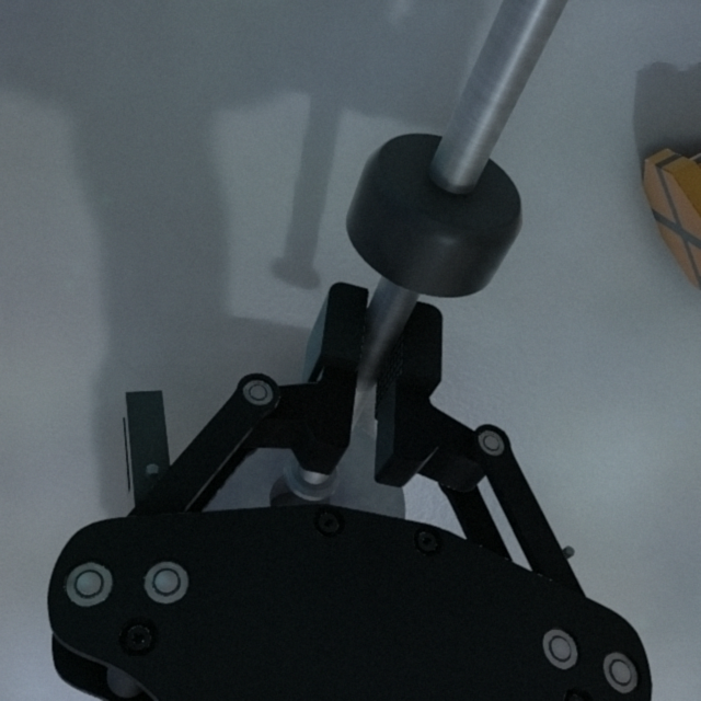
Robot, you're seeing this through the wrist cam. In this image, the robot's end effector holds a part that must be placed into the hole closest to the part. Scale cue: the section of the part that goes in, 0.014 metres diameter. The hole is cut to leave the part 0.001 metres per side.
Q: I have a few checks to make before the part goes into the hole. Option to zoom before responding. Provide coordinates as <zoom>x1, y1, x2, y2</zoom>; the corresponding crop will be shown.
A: <zoom>230, 430, 350, 550</zoom>
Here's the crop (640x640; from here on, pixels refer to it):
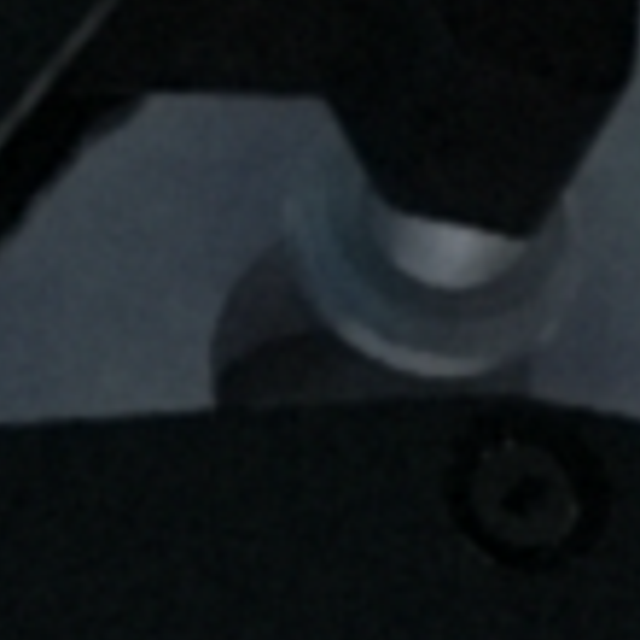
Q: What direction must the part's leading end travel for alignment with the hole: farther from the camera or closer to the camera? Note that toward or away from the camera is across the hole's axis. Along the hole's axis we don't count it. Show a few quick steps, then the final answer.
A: Leading end at [424, 255], hole at [372, 369]
Gap along the axis ≈ 12.2 mm
Pushed straight in, it lands at [383, 358]
Its miss has a component of 15.0 px farther from the camera
Scale that way ≈ 19.07 px/mm
Offset = 15.0 / 19.07 = 0.8 mm
Answer: closer
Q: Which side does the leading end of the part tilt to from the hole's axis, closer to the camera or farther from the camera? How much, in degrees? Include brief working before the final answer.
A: If it were straight, the part would be seen about 26° from end-on
It's seen about 35° from end-on
Its rear end leans 35 - 26 = 9° farther from the camera, so its leading end points closer to the camera
Answer: closer, 9°
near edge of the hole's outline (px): [314, 514]
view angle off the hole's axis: 24°
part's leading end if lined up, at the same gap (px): [412, 267]
